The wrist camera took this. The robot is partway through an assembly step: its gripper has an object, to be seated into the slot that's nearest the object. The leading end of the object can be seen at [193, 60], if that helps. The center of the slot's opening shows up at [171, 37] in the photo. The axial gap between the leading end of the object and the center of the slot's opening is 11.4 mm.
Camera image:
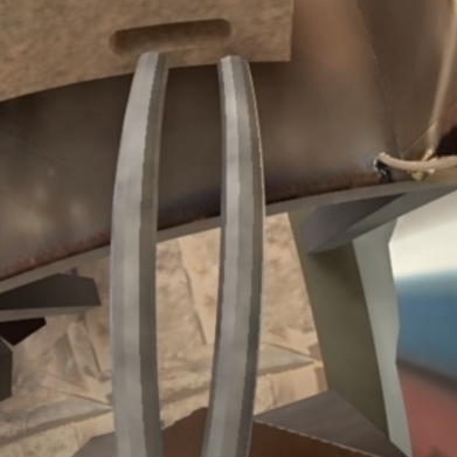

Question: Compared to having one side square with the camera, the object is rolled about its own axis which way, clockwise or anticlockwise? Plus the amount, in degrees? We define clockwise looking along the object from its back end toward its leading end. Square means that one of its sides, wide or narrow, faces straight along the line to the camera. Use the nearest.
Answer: Clockwise, 2°
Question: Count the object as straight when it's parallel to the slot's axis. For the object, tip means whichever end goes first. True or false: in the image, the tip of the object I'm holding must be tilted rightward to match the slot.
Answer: False
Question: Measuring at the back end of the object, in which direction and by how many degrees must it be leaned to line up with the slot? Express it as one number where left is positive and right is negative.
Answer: -4°
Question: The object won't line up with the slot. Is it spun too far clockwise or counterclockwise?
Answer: It's spun 8° too far clockwise.
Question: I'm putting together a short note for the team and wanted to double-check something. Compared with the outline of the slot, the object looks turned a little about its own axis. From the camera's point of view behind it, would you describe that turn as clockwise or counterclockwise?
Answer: Clockwise
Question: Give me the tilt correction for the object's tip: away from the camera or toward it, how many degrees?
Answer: Away from the camera, 15°
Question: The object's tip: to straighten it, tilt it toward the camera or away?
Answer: Away, by 15°.
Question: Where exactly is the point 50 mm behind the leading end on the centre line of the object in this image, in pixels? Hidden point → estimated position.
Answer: [187, 248]
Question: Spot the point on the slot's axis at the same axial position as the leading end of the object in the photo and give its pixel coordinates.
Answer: [172, 61]
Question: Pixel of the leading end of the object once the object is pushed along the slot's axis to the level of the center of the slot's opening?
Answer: [191, 36]
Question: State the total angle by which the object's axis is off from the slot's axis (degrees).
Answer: 15°
